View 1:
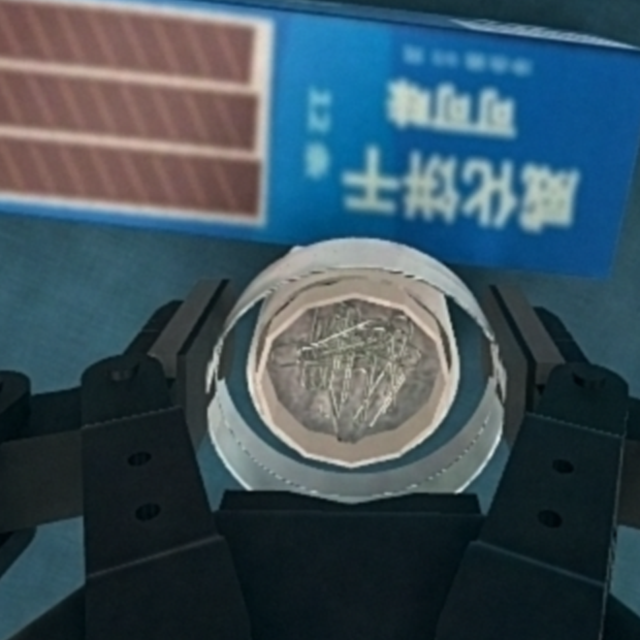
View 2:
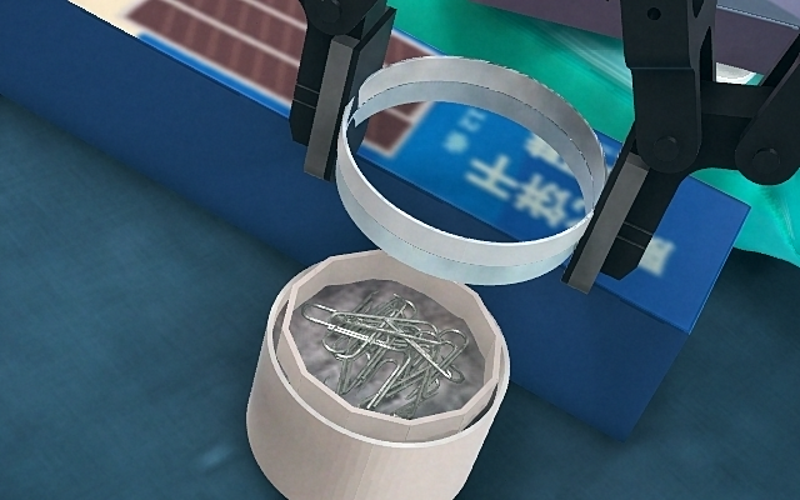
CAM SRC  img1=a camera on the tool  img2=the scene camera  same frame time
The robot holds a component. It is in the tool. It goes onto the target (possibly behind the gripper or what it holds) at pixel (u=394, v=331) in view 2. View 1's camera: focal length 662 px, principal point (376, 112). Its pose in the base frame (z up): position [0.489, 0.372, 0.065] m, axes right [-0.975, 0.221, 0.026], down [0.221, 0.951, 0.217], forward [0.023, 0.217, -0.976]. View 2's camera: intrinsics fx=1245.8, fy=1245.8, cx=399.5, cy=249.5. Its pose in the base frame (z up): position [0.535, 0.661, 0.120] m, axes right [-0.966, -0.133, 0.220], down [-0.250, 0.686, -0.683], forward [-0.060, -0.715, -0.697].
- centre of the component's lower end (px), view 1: (357, 361)
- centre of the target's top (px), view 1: (353, 383)
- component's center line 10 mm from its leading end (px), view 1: (356, 393)
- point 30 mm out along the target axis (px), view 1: (352, 469)
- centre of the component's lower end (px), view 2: (462, 187)
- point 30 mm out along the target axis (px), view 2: (426, 239)
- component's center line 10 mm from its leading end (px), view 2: (473, 154)
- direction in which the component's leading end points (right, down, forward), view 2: [-0.20, 0.66, 0.72]
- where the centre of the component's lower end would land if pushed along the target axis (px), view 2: (433, 268)
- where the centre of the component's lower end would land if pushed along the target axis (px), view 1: (357, 299)
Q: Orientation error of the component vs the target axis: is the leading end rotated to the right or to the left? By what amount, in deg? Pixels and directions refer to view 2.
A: 0.8 deg right
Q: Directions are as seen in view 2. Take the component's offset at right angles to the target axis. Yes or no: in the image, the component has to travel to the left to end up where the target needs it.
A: Yes
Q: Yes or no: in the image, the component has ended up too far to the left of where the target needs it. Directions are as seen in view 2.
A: No
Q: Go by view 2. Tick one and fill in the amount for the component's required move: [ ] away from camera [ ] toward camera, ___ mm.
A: Toward camera, 23.4 mm
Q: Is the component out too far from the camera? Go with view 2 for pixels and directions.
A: Yes
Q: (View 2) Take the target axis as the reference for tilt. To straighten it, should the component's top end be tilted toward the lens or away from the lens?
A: Away from the lens, 1.9 degrees.
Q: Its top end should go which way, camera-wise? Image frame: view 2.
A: Away from the camera.
